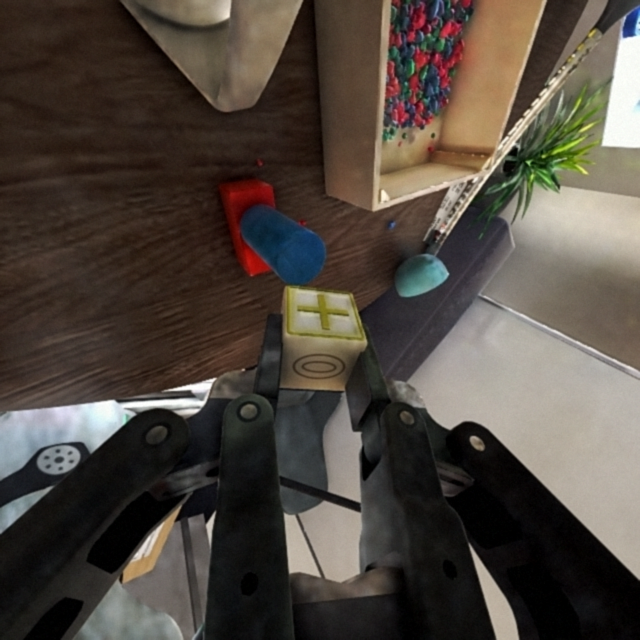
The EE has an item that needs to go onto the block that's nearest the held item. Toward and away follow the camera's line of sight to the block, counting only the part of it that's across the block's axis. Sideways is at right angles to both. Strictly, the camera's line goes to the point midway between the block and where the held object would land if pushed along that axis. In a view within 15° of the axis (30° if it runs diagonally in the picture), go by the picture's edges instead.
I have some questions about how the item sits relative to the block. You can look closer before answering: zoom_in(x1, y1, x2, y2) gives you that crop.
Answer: zoom_in(150, 190, 360, 400)
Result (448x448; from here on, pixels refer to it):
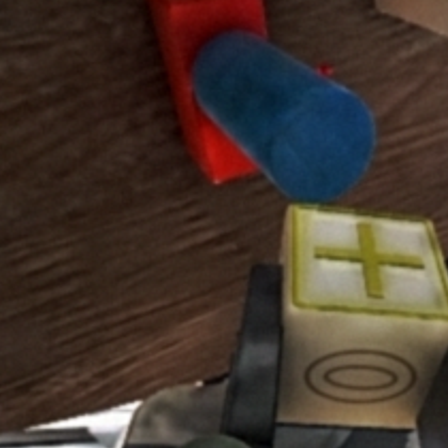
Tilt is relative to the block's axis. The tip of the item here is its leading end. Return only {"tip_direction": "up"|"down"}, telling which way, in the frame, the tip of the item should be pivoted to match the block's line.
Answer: {"tip_direction": "down"}
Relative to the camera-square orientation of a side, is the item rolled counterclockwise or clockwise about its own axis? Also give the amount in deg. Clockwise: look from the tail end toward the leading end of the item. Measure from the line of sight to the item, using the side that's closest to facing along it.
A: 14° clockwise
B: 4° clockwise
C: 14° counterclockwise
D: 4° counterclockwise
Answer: A
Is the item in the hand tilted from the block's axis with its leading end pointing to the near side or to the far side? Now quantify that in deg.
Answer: far side, 16°
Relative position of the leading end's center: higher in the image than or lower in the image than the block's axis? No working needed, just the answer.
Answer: lower
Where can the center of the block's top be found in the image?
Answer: [326, 150]
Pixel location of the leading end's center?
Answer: [348, 266]
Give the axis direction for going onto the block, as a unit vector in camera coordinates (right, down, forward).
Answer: [-0.52, -0.53, 0.67]
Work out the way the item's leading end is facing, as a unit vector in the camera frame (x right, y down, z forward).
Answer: [-0.07, -0.65, 0.76]
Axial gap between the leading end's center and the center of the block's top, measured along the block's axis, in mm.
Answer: 29 mm
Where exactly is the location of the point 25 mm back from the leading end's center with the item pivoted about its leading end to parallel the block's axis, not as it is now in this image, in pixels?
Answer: [416, 337]
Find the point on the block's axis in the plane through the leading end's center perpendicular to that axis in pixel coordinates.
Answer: [391, 201]
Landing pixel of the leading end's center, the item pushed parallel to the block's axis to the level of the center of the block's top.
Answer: [290, 207]
